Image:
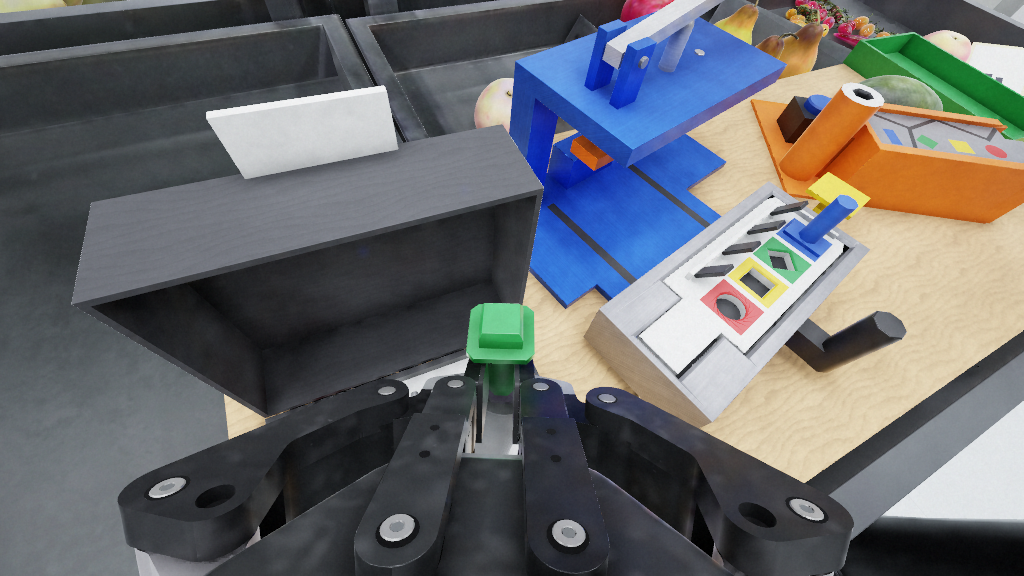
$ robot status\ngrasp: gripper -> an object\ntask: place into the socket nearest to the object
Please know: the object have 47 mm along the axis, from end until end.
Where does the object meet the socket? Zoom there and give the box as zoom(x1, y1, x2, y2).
zoom(410, 300, 570, 460)
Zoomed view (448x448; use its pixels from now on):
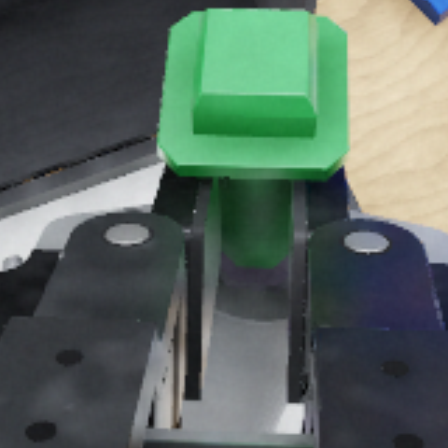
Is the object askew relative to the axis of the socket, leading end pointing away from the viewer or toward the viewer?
away
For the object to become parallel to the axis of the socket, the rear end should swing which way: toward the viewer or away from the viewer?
away
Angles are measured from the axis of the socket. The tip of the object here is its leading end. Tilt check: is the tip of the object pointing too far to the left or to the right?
right
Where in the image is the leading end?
(257,228)
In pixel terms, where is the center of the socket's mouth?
(255,236)
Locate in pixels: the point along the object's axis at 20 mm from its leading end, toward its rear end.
(256,162)
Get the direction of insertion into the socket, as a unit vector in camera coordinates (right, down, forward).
[-0.20, 0.73, 0.65]
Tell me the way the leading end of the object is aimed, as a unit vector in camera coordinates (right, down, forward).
[-0.02, 0.65, 0.76]
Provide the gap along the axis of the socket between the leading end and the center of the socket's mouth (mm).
2.5 mm
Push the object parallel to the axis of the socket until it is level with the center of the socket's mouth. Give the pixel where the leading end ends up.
(254,237)
